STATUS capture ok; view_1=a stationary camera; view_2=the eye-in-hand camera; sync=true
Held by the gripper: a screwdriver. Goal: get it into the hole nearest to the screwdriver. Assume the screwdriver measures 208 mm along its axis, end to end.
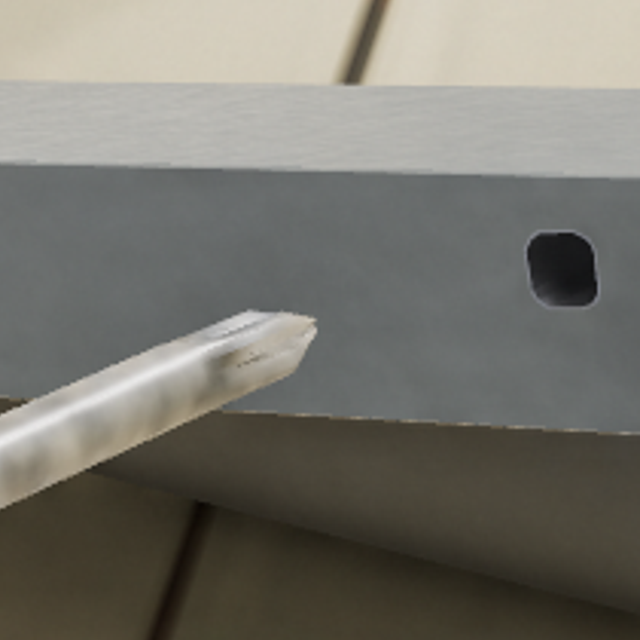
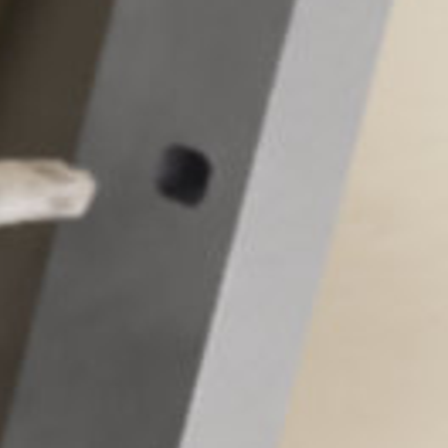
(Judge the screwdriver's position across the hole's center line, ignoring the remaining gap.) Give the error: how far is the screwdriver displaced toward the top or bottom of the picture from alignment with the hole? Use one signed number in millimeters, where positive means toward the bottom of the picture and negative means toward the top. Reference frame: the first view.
-4.6 mm
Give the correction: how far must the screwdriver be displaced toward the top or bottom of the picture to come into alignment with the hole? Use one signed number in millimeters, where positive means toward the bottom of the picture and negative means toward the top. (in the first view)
+4.6 mm
